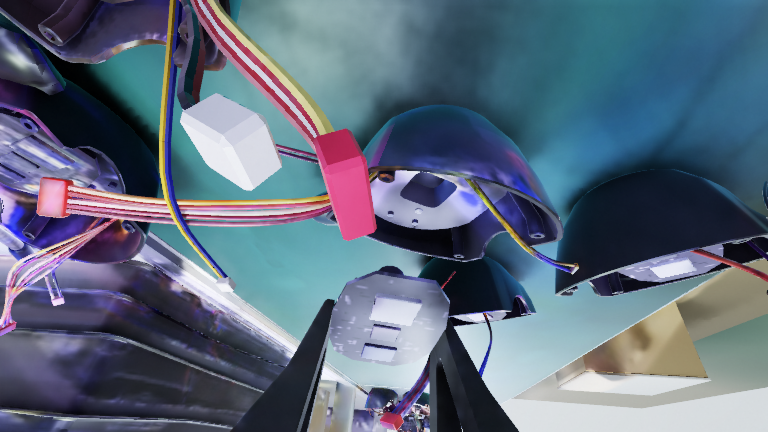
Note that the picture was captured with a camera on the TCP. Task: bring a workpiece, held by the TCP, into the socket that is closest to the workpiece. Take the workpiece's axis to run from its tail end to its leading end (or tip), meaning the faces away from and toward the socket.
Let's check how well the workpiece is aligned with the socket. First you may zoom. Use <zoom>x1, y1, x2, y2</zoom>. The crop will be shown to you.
<zoom>220, 80, 480, 340</zoom>
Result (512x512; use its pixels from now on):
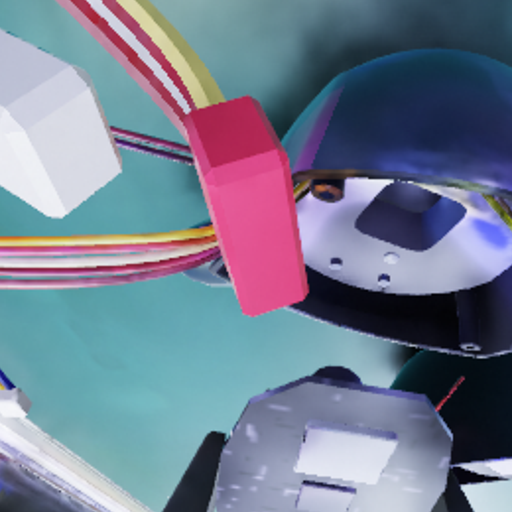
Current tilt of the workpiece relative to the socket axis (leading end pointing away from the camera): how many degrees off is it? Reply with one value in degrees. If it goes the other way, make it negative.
+12
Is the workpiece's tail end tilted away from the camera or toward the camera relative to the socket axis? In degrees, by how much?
Toward, 12°
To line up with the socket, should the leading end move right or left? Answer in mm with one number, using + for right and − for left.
+15
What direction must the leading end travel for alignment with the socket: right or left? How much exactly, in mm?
Right, 15 mm
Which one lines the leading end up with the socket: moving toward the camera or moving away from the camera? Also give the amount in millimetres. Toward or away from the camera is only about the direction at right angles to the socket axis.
Toward, 11 mm
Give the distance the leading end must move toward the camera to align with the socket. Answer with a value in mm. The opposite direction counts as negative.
+11
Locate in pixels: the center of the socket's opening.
(409, 218)
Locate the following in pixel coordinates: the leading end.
(335, 379)
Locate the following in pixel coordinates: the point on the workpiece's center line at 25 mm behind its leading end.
(327, 489)
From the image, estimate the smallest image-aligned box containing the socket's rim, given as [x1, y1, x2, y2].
[347, 175, 475, 255]
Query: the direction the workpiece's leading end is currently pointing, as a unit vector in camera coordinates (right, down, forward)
[0.07, -0.69, 0.72]
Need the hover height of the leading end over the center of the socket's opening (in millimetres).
36 mm
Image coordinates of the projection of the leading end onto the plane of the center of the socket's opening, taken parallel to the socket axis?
(345, 245)
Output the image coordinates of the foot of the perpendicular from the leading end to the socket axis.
(408, 359)
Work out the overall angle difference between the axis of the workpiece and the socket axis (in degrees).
12°
